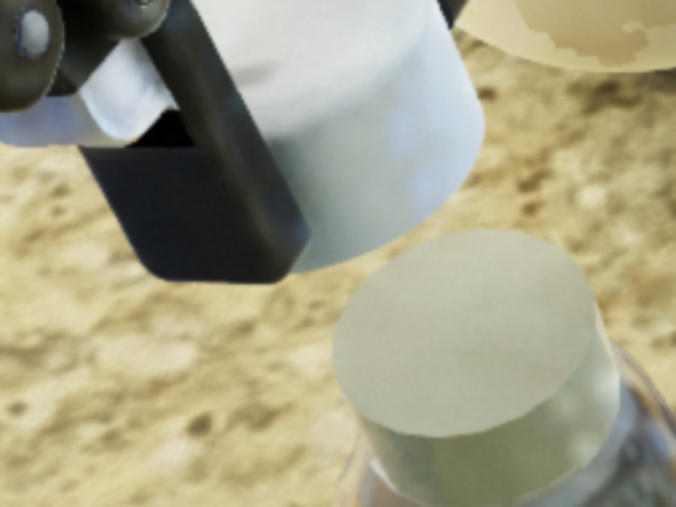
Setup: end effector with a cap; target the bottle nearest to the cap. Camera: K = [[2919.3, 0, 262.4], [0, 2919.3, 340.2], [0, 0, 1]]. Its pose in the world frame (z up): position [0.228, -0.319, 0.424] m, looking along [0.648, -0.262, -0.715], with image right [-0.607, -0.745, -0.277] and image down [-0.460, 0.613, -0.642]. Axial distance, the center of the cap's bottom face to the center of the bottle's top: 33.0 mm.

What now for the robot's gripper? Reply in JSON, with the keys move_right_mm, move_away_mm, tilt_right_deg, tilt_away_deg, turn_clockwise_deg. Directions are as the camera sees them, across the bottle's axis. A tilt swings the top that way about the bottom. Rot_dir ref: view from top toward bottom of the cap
{"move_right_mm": 9.2, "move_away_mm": -2.7, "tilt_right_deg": 1, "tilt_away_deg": -9, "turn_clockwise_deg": 0}

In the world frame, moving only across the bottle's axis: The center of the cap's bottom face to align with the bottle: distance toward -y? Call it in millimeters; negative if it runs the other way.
7.1

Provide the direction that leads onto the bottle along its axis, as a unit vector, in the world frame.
[0.00, 0.00, -1.00]

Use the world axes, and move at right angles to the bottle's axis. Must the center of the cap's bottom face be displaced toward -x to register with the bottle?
Yes

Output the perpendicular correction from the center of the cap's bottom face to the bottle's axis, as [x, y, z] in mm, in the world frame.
[-6.5, -7.1, 0.0]

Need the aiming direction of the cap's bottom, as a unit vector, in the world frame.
[-0.14, 0.05, -0.99]

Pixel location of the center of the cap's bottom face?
(324, 166)

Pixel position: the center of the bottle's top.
(462, 329)

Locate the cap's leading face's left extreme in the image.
(169, 227)

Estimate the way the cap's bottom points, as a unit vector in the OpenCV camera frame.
[0.32, 0.73, 0.60]

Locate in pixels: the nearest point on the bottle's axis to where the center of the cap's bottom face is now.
(400, 154)

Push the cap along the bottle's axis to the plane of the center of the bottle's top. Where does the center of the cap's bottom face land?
(390, 339)

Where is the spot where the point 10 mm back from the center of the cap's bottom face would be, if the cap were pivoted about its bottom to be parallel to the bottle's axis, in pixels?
(302, 109)
